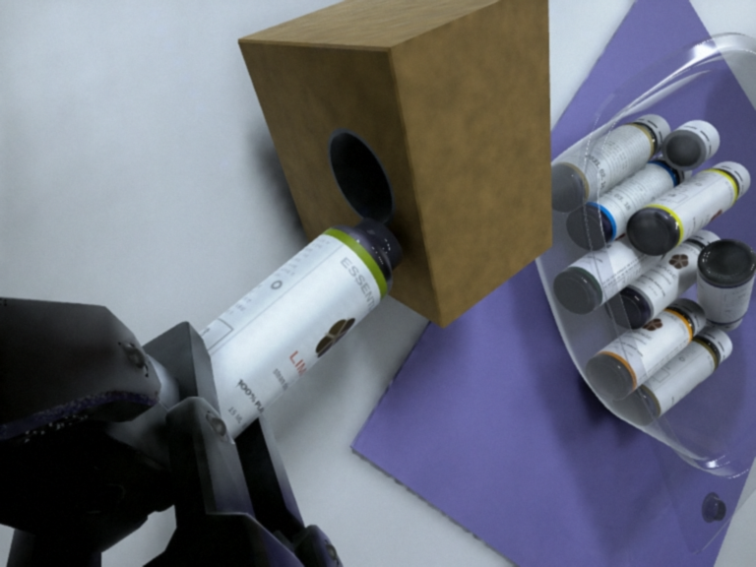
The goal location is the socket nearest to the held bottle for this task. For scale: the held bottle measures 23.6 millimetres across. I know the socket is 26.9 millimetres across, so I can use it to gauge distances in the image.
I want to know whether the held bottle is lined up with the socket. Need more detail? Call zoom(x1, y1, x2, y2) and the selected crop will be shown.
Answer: zoom(100, 30, 560, 490)
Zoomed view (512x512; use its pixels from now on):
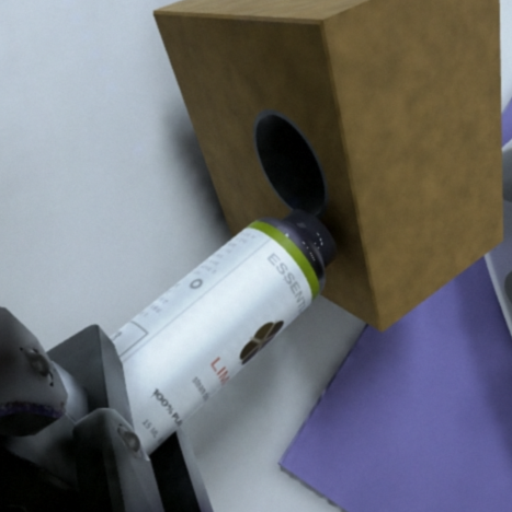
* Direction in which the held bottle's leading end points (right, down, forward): [0.68, -0.62, 0.40]
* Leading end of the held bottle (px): (312, 235)
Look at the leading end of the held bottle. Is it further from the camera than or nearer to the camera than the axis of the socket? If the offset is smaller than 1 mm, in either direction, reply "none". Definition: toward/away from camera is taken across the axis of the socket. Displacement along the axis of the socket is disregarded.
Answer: none
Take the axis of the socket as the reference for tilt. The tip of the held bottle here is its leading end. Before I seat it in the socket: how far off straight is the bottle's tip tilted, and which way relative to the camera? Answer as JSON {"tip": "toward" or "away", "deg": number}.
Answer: {"tip": "away", "deg": 2}
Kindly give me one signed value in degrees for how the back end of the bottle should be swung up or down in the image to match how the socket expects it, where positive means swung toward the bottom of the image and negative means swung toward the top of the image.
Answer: -8°
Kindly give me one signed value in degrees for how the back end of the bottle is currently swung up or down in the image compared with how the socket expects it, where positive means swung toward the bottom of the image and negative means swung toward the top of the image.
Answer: +8°
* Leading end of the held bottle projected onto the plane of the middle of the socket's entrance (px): (324, 228)
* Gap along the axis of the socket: 3.9 mm
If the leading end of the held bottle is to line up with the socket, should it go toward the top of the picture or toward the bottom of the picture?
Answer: Up
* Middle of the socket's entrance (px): (288, 167)
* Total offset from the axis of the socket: 17.4 mm
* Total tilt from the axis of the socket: 8°
